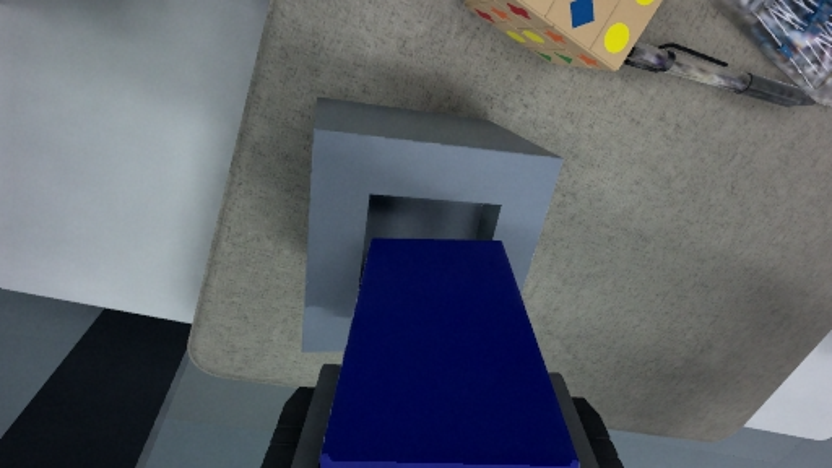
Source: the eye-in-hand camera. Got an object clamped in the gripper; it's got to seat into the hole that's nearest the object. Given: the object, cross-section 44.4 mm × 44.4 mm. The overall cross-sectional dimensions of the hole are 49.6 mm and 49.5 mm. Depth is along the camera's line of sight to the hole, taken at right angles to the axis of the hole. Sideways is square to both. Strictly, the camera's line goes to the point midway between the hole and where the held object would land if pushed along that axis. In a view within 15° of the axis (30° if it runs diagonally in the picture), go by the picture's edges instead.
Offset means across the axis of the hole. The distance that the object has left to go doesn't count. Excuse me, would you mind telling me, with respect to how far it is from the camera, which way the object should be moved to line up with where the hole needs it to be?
Nearer the camera
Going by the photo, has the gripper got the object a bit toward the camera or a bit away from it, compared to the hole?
A bit away from the camera, 5.9 mm.
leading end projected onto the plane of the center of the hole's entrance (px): [426, 274]
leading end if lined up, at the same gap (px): [434, 276]
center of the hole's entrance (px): [426, 260]
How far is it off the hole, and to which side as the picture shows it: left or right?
2.2 mm to the left
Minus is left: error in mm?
-2.2 mm
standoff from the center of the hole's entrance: 12.2 mm
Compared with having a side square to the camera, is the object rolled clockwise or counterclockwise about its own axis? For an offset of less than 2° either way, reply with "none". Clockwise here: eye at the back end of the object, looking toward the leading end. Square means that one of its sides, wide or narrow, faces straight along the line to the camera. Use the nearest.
clockwise
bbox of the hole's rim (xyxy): [355, 193, 502, 314]
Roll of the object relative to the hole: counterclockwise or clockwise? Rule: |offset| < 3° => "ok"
counterclockwise
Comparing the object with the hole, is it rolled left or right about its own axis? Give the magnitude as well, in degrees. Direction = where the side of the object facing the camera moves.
left, 9°
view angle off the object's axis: 36°
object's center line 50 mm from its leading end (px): [439, 410]
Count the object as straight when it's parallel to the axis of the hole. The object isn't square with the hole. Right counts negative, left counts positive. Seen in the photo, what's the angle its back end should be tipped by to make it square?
-12°
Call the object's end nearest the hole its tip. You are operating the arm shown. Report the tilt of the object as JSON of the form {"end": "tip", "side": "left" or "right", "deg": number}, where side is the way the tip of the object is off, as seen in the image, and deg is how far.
{"end": "tip", "side": "right", "deg": 12}
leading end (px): [434, 291]
